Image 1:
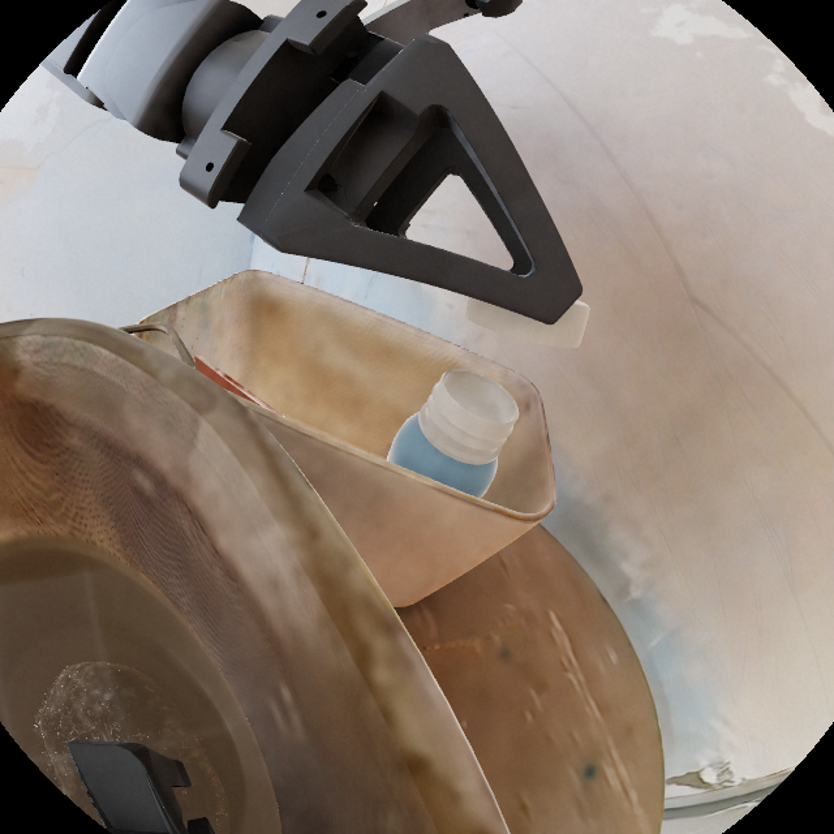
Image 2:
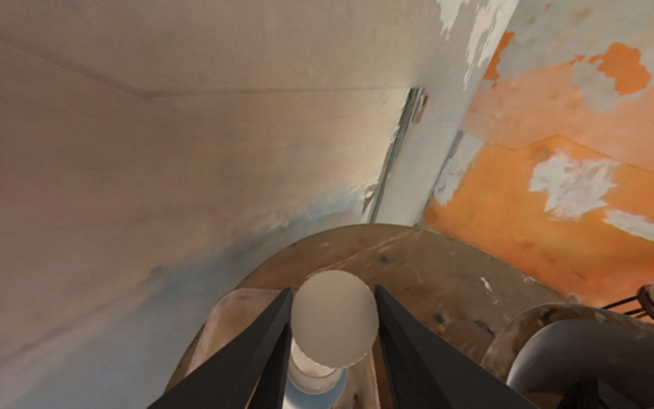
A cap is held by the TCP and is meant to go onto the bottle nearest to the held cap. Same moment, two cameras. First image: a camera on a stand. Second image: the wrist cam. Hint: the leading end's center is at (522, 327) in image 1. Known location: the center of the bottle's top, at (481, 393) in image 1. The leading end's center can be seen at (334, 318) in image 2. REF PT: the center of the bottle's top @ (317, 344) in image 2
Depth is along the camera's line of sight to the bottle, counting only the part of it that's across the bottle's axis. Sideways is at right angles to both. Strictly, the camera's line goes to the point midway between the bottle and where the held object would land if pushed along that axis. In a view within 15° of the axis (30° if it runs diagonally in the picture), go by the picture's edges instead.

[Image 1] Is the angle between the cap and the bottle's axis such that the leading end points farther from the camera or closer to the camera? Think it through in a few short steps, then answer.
If it were straight, the cap would be seen about 74° from end-on
It's seen about 81° from end-on
Its top leans 81 - 74 = 7° farther from the camera, so its leading end points closer to the camera
Answer: closer
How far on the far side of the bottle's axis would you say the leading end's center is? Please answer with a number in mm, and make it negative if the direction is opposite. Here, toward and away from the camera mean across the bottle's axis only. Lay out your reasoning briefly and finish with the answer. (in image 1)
Image 1: leading end at (522, 327), bottle at (481, 393)
Image 2: leading end at (334, 318), bottle at (317, 344)
Let g be the gap along the axis, d the offset away from image 1's camera, and s the offset to the right in image 1
s ≈ 1.2 mm
In image 1 it looks 26.7 mm out along the axis: 0.88 g + 0.47 d = 26.7
In image 2 it looks 5.7 mm across the axis (right is positive): -1.0 d = 5.7
Solving: g = 33.4 mm, d = -5.7 mm
Answer: -5.7
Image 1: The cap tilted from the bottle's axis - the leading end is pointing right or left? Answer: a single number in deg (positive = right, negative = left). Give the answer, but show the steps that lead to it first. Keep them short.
Leading end at (522, 327)
10 mm back along its center line: (529, 299)
If it were straight, that would be at (536, 303)
The difference has a component of 7.7 px left
At about 3.0 px/mm, that's 7.7 / 3.0 = 2.6 mm
Its top leans asin(2.6 / 10) = 15° that way, so its leading end points right
Answer: 15
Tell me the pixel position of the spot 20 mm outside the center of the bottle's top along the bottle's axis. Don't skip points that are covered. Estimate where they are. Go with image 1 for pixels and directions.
(505, 352)
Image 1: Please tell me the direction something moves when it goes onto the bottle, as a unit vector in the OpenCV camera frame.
[-0.34, 0.73, 0.59]
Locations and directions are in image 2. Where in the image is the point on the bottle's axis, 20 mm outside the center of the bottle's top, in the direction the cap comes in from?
(320, 329)
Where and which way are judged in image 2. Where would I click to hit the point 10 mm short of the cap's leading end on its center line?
(334, 314)
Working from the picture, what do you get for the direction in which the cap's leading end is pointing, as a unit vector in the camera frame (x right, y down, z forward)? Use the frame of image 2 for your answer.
[0.05, 0.62, 0.78]
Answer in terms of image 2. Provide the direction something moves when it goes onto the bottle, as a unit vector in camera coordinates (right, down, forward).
[-0.11, 0.78, 0.61]
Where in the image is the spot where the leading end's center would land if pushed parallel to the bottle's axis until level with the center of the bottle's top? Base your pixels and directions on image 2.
(327, 344)
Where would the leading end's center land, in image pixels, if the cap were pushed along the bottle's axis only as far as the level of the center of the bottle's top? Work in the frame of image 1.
(480, 401)
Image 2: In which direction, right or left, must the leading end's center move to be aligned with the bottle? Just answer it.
left
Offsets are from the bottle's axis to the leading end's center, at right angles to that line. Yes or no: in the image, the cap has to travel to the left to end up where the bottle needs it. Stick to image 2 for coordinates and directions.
Yes
